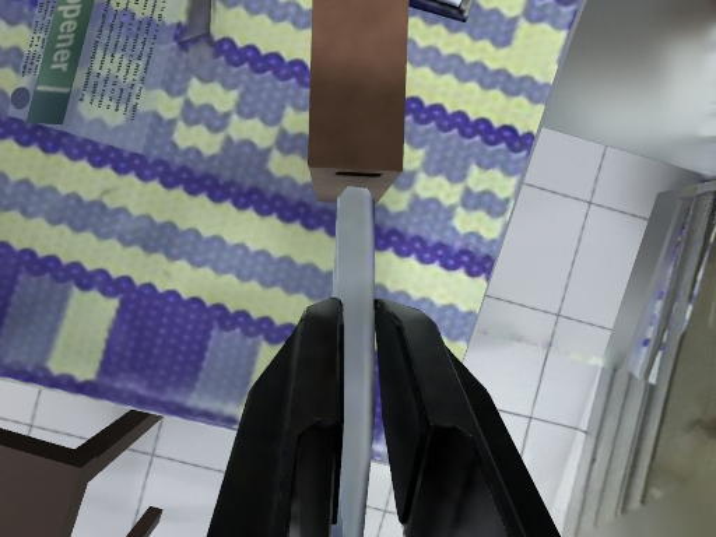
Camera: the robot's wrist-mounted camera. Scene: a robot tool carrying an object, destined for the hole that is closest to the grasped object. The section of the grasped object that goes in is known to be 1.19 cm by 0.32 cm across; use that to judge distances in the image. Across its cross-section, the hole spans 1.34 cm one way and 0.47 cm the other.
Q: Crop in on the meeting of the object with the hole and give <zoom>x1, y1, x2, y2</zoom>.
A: <zoom>220, 100, 450, 330</zoom>
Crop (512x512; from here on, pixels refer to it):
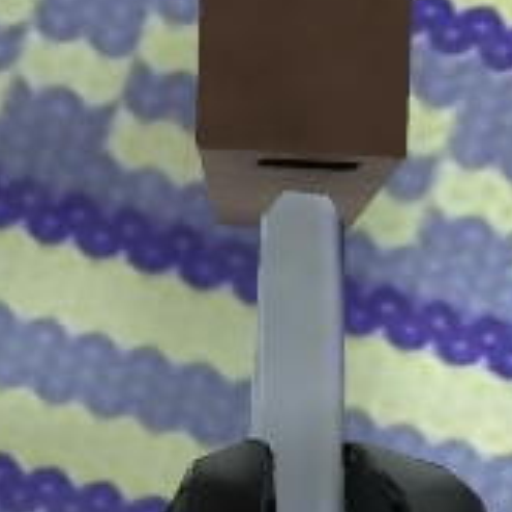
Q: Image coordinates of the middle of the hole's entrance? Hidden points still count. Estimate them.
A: [308, 164]
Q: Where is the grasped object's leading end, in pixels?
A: [304, 195]
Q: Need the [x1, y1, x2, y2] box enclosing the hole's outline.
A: [255, 158, 363, 170]
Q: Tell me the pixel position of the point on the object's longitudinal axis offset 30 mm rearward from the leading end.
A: [297, 424]
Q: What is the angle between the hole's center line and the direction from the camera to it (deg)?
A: 76.5 degrees
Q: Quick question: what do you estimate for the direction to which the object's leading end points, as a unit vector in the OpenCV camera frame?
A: [0.03, -1.00, 0.09]
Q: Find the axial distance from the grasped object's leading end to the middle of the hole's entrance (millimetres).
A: 3.1 mm
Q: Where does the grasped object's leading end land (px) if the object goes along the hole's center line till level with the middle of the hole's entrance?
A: [305, 170]
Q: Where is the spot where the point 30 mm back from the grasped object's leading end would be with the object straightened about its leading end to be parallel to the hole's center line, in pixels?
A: [297, 423]
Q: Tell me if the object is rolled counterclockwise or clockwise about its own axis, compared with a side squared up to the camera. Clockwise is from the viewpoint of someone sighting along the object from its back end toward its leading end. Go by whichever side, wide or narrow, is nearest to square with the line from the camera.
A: Clockwise
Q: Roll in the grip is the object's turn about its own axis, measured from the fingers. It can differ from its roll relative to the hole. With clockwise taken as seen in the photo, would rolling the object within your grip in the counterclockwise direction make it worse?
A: No
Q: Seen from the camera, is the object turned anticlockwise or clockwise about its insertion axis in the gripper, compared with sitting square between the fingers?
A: Clockwise
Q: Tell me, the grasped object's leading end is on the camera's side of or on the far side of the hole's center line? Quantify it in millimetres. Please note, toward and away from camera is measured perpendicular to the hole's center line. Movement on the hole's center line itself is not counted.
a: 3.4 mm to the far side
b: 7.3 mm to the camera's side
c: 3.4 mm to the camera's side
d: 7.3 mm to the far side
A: a
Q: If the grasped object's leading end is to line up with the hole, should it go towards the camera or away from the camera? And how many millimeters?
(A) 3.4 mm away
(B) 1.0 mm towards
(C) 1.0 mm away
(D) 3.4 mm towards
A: D
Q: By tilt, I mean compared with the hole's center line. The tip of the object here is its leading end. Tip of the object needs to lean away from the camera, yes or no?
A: No
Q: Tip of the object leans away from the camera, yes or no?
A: Yes
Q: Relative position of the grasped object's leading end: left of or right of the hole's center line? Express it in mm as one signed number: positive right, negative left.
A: -0.4
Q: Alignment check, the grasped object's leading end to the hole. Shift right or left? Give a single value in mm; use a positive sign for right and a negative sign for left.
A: +0.4
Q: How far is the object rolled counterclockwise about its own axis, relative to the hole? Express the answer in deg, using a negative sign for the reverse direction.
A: -11.7
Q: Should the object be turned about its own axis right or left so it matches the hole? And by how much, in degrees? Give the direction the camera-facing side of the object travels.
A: Left, 11.7 degrees
